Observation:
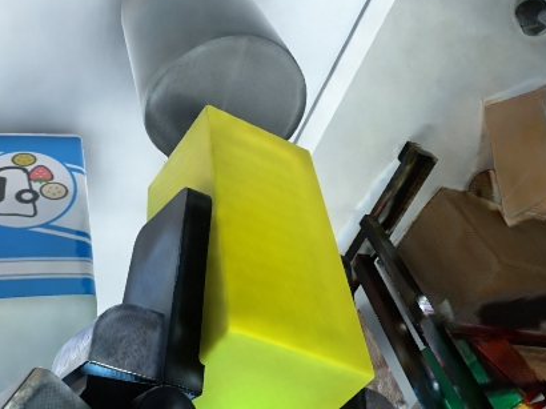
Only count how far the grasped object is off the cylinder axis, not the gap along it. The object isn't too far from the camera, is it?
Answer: Yes, it is.
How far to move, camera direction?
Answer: 5 mm toward the camera.
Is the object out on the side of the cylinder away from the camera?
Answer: Yes
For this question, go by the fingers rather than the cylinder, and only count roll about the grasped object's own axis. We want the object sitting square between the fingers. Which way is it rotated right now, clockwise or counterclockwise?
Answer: Right now it's rotated counterclockwise, by 2°.
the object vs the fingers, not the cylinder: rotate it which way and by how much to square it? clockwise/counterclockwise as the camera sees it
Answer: clockwise, 2°
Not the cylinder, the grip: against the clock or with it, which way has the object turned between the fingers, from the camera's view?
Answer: against
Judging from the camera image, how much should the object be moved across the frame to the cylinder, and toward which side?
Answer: 6 mm toward the right
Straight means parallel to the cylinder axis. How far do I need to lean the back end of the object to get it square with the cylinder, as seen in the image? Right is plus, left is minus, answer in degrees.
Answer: 9°
